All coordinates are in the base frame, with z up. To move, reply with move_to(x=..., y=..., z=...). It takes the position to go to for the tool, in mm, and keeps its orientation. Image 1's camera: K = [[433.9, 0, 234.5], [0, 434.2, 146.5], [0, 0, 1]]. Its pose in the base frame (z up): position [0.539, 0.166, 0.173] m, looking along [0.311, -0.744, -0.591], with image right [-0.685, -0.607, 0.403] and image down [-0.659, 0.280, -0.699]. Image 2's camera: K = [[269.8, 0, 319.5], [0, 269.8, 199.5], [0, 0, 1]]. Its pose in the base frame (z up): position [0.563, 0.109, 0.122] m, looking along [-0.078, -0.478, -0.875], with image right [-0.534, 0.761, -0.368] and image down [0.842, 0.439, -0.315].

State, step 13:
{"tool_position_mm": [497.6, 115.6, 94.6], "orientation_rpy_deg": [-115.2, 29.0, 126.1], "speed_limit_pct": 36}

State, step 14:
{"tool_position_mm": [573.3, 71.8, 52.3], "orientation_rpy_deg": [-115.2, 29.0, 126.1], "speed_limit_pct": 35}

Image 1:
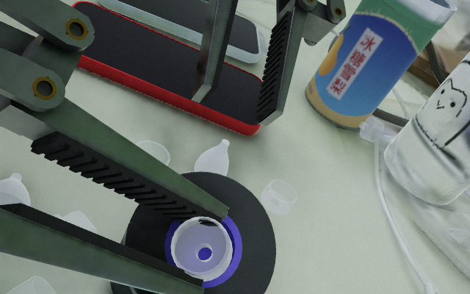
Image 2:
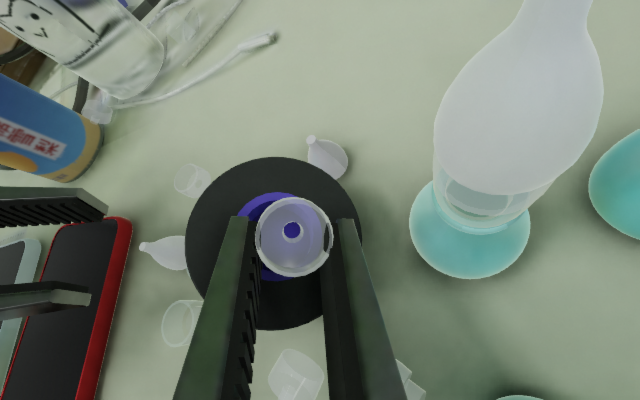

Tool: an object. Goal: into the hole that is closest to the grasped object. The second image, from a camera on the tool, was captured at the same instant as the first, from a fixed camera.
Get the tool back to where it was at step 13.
move_to(x=497.6, y=115.6, z=94.6)

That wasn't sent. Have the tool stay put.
move_to(x=573.3, y=71.8, z=52.3)
